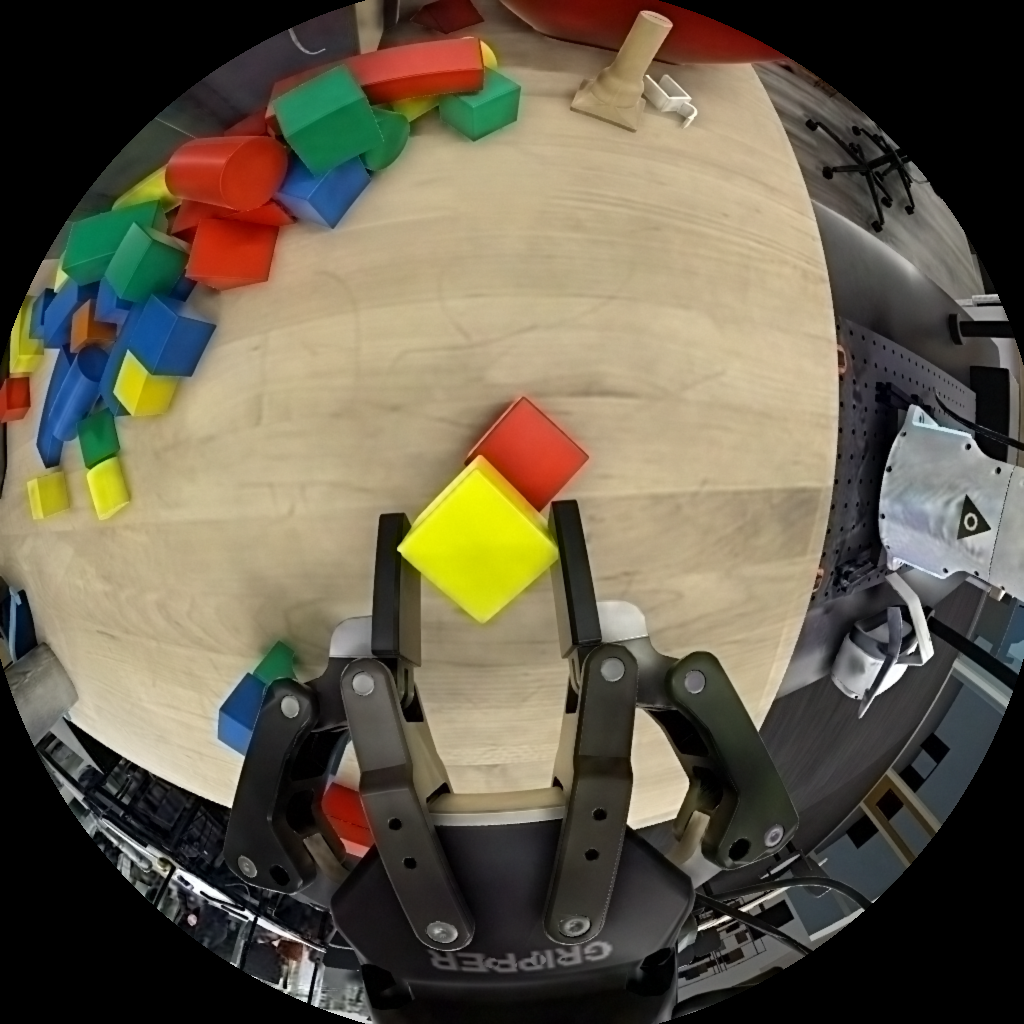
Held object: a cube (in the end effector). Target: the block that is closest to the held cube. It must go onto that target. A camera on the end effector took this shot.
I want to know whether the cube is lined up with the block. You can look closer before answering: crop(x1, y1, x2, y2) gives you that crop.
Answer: crop(330, 380, 680, 730)
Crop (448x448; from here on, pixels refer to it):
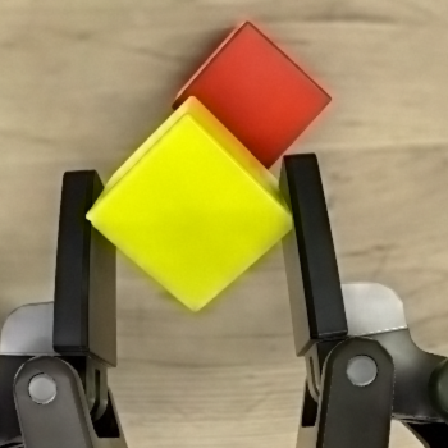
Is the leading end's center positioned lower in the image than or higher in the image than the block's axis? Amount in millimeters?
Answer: 17.9 mm lower
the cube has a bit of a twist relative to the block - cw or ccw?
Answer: cw
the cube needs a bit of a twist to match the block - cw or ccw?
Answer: ccw
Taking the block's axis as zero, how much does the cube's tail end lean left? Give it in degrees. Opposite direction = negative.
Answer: 0.6
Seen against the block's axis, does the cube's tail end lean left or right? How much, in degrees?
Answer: 0.6° left
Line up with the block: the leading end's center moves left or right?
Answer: right
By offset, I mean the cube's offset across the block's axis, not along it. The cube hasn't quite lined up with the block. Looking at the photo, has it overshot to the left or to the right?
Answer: It has overshot to the left.
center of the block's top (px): (253, 102)
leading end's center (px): (194, 178)
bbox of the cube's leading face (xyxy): [111, 93, 278, 254]
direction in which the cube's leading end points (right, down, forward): [-0.05, -0.26, 0.96]
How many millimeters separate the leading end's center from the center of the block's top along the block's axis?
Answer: Can't tell exactly from nearly end-on: probably 2 to 15 mm. A side view would settle it.
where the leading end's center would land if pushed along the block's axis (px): (194, 172)
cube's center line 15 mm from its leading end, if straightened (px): (193, 197)
